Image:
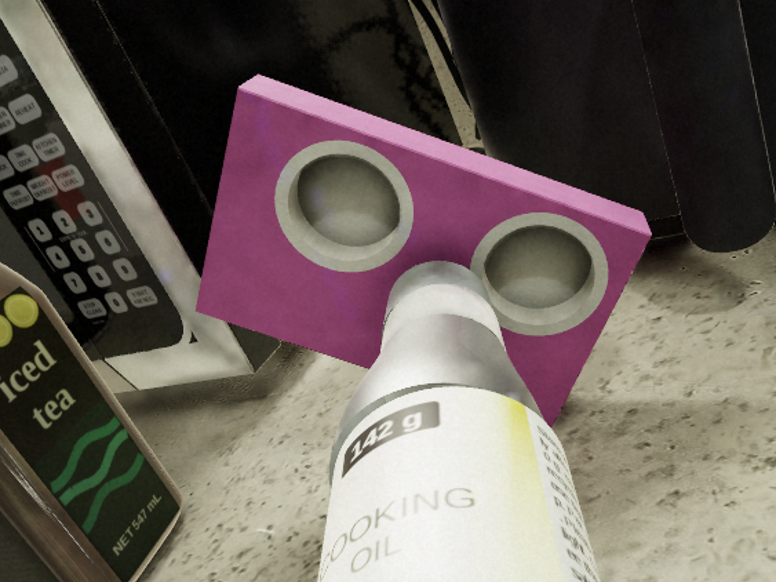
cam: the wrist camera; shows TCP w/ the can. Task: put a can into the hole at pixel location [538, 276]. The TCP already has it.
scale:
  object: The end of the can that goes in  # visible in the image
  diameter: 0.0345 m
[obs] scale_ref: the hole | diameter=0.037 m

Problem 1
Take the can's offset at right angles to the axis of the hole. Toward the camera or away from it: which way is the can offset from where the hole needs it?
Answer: Away
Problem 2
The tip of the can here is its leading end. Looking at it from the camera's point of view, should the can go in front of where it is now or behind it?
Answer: front
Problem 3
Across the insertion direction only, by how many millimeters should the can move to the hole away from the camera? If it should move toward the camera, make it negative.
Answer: -8 mm
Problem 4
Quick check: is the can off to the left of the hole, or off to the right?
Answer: It's off to the left.
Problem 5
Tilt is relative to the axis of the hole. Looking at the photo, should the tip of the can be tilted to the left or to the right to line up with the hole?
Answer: To the right.
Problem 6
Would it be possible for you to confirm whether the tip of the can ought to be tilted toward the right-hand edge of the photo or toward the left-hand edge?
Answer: It ought to be tilted toward the right-hand edge.
